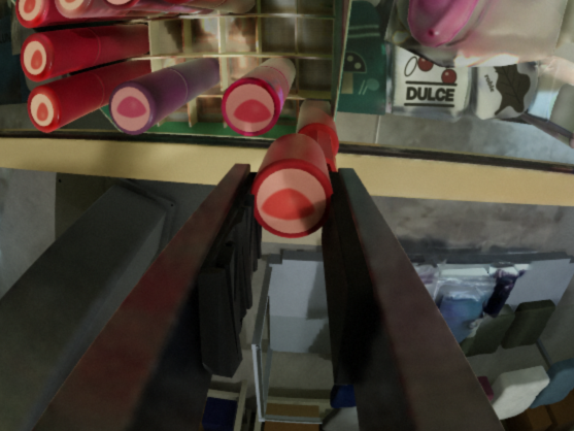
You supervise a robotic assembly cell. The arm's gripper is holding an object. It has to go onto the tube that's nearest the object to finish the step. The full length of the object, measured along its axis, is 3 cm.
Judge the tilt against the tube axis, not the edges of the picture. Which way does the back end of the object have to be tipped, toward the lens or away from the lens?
Away from the lens
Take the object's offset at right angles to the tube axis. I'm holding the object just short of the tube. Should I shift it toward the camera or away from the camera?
I should shift it away from the camera.
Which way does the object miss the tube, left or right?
left
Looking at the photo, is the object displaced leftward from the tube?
Yes
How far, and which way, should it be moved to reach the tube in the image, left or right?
6.5 mm right
